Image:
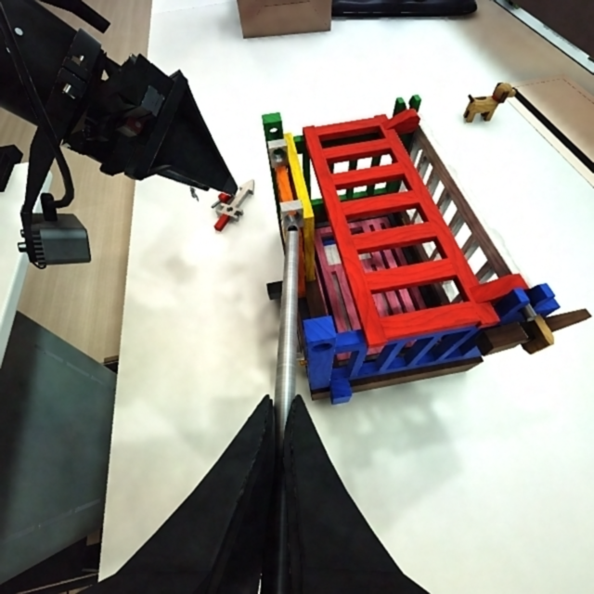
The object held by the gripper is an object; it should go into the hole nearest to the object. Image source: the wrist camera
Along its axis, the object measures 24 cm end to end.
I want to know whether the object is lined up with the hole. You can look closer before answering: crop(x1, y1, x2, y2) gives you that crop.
crop(240, 170, 340, 270)
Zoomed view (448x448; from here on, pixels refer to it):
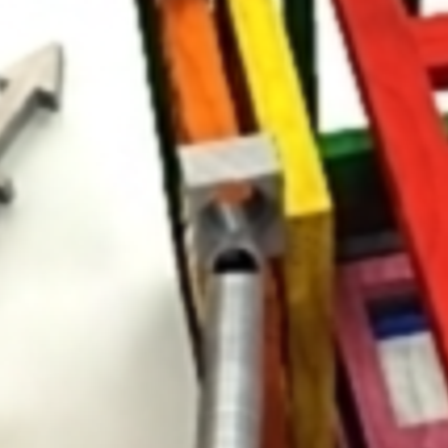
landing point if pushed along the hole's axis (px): (234, 231)
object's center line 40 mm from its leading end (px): (229, 420)
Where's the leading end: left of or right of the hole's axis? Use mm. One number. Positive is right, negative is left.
-1
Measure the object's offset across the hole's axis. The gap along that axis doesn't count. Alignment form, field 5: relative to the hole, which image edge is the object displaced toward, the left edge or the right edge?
Left edge
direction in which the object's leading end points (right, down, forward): [0.02, -0.72, 0.69]
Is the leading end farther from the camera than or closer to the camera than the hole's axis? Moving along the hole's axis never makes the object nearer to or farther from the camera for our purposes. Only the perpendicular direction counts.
farther
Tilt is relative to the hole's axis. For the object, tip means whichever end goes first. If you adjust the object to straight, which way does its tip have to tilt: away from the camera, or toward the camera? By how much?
Toward the camera, 16 degrees
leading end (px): (237, 244)
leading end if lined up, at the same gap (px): (240, 227)
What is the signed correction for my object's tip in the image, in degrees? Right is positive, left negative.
-8°
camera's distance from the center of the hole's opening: 19.8 cm
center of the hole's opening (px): (237, 213)
